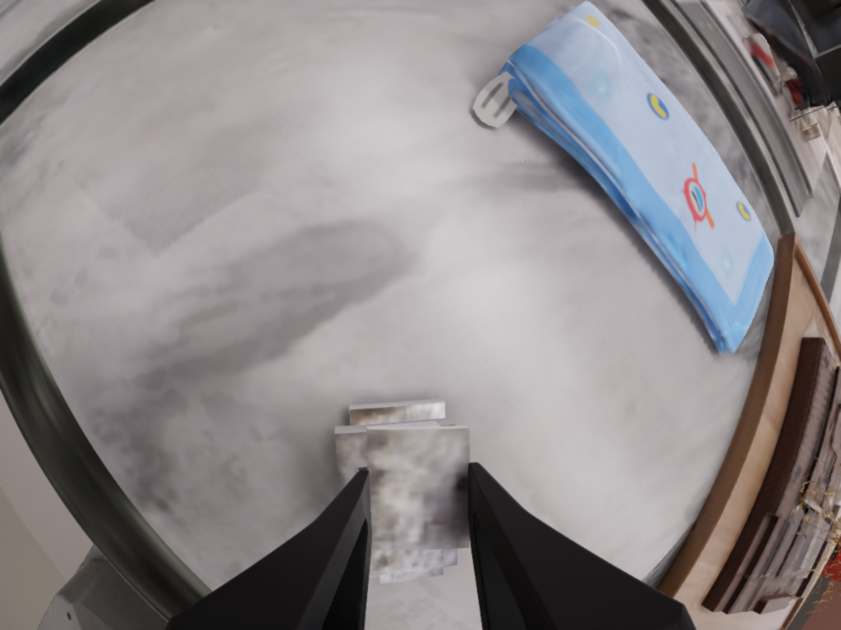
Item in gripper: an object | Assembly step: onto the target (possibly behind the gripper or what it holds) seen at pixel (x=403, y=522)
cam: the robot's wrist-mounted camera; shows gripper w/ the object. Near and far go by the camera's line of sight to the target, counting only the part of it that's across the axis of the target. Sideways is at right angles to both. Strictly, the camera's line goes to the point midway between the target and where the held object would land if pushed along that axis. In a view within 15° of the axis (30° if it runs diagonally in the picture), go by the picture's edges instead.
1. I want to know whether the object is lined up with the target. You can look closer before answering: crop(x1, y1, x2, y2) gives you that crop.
crop(150, 220, 560, 630)
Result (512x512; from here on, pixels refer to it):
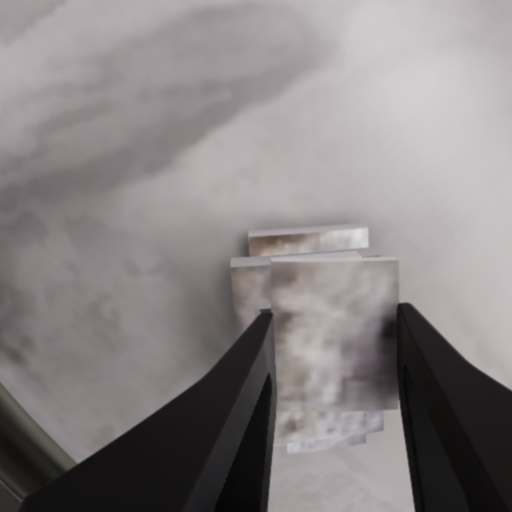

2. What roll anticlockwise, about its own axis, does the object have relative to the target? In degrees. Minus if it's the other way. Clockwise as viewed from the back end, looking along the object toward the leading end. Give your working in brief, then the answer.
Across its leading end, its midline runs from [276, 330] to [394, 329]
Matched to the target, that would run from [276, 333] to [394, 326]
So it's rolled about 3° clockwise
Answer: -3

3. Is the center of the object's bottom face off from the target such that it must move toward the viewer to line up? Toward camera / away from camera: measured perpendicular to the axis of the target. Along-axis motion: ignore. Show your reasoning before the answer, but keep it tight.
Leading end at [335, 331], target at [316, 377]
Gap along the axis ≈ 26.4 mm
Pushed straight on, it lands at [317, 297]
Its miss has a component of 73.8 px toward the viewer
Scale that way ≈ 2.8 px/mm
Offset = 73.8 / 2.8 = 26.4 mm
Answer: no

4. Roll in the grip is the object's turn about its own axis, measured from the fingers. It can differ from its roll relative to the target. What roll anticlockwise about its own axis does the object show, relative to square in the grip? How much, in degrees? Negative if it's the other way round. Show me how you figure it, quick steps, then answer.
Across its leading end, its midline runs from [276, 330] to [394, 329]
Square in the fingers, that would run from [276, 331] to [394, 328]
So it's rolled about 1° clockwise
Answer: -1

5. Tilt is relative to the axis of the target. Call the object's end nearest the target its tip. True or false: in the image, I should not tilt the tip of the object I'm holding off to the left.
False

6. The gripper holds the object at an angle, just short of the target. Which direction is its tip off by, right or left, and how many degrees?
Right, 8 degrees

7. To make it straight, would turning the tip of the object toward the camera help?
Yes

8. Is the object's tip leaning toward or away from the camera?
It's leaning away from the camera.
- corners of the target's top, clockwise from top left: [259, 308], [364, 298], [367, 432], [273, 445]
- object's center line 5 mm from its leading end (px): [335, 336]
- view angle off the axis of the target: 31 degrees
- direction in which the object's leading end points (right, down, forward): [0.00, 0.19, 0.98]
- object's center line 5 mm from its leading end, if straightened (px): [340, 338]
